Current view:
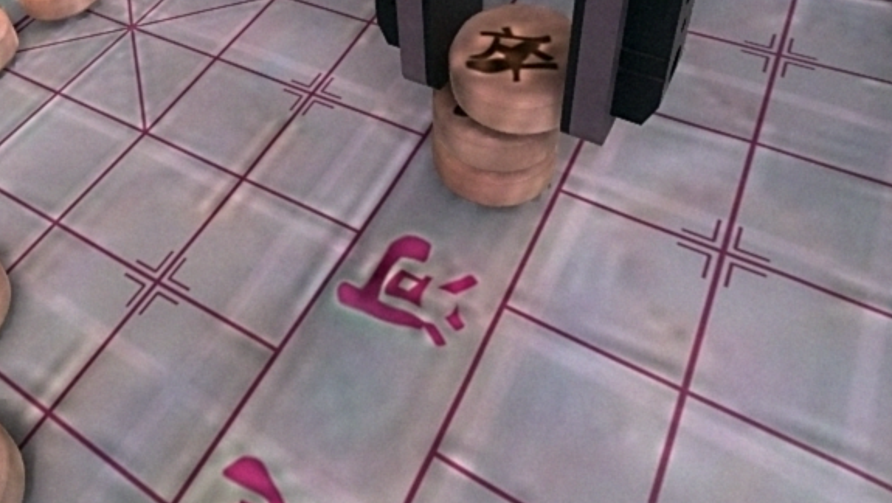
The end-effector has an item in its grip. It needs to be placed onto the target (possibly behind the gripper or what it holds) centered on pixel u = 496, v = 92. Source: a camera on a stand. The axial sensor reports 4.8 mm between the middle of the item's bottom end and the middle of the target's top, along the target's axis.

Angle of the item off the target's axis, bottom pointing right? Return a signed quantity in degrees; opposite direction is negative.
2

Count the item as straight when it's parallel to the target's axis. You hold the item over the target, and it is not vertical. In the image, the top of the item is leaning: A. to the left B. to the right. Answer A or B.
A

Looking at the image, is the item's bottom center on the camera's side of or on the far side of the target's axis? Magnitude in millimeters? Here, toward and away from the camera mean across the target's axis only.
camera's side, 2.0 mm

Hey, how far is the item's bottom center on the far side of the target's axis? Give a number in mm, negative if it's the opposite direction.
-2.0

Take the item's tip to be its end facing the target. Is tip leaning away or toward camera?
away

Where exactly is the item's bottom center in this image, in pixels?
[519, 84]

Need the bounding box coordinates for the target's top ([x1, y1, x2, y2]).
[432, 49, 563, 141]

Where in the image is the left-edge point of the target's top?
[432, 87]

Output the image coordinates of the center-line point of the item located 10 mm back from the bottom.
[518, 48]

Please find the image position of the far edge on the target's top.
[499, 49]

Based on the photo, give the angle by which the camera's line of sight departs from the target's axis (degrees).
44 degrees

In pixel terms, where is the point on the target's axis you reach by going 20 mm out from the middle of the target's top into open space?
[499, 15]

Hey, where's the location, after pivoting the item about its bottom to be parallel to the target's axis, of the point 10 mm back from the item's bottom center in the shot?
[521, 45]

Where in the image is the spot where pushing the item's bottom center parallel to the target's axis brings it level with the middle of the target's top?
[518, 101]
